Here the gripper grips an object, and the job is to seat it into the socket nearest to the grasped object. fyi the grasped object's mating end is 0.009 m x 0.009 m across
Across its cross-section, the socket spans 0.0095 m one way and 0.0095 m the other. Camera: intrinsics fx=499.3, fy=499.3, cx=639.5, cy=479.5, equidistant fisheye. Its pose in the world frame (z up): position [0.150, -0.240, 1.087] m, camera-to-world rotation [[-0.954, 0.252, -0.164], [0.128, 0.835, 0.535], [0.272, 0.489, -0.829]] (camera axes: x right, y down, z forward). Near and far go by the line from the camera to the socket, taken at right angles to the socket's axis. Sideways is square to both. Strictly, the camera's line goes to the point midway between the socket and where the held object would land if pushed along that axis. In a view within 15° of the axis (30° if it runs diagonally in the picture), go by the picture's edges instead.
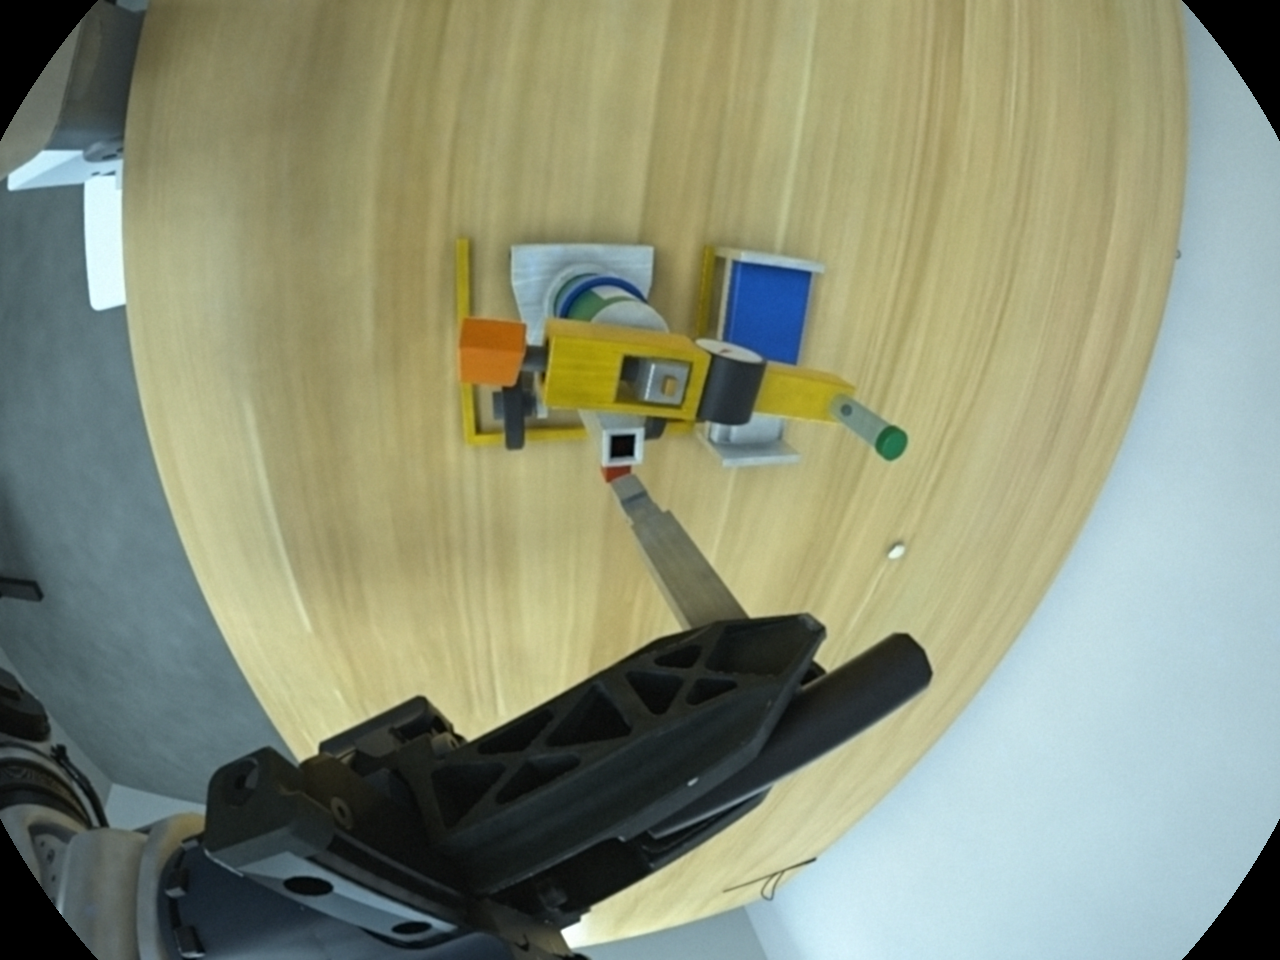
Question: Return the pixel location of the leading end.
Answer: (622, 484)
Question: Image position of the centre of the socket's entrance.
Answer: (623, 447)
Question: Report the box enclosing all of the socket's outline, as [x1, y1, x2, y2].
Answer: [609, 433, 638, 461]
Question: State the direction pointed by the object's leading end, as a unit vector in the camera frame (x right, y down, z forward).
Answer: [-0.32, -0.45, 0.83]
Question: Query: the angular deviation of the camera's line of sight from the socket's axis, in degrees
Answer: 30
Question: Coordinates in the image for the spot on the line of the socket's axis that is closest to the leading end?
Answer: (636, 471)
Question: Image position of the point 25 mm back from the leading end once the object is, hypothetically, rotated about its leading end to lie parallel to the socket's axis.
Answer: (643, 526)
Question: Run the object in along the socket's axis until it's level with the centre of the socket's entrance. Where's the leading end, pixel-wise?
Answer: (610, 459)
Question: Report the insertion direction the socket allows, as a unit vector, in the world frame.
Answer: [0.00, 0.00, -1.00]
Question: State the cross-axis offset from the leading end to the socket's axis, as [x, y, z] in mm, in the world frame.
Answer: [-5.5, -3.7, 0.0]
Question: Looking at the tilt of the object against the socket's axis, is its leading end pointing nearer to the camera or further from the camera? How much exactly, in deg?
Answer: 1° further
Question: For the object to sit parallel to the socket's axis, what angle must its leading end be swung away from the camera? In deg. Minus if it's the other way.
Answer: -1
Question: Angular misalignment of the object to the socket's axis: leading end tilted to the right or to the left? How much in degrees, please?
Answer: 4° left
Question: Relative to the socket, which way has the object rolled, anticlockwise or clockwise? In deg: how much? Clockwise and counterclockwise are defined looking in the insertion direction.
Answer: 17° anticlockwise
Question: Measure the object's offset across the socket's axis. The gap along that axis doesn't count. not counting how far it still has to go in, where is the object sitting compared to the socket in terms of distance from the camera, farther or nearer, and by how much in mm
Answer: farther, 2.1 mm
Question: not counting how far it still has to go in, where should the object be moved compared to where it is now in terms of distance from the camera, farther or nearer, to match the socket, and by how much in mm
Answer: nearer, 2.1 mm
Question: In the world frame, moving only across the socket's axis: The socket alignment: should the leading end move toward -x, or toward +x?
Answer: -x
